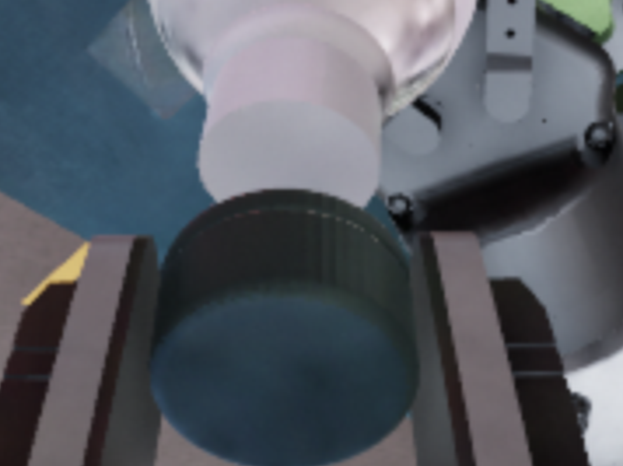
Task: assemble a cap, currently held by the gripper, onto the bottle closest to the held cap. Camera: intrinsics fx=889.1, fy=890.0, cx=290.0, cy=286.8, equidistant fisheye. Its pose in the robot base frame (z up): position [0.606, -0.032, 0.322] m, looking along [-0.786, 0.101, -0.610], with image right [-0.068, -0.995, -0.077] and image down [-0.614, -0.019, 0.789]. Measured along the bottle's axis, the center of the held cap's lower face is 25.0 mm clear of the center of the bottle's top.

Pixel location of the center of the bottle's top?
x=288, y=170
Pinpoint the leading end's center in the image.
x=285, y=290
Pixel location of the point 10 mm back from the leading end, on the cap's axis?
x=284, y=345
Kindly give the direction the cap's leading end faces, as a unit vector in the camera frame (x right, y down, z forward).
[0.01, -0.64, 0.77]
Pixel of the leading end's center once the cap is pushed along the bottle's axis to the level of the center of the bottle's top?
x=299, y=153
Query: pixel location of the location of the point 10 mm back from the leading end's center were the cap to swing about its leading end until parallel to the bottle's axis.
x=278, y=357
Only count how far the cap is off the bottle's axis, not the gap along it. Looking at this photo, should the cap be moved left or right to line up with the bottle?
It should be moved left.
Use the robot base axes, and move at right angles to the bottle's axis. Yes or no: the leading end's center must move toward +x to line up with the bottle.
no
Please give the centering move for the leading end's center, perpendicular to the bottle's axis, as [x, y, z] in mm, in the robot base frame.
[-3.5, 1.9, 0.0]
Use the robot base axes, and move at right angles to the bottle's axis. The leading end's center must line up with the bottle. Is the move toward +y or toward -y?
+y
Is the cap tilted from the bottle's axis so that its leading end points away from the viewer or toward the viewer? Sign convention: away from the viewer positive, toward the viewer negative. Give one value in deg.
12.8
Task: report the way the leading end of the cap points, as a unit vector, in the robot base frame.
[-0.21, 0.08, -0.97]
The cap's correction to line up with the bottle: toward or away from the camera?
Away
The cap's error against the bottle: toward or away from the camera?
Toward
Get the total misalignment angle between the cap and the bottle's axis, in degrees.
13.1
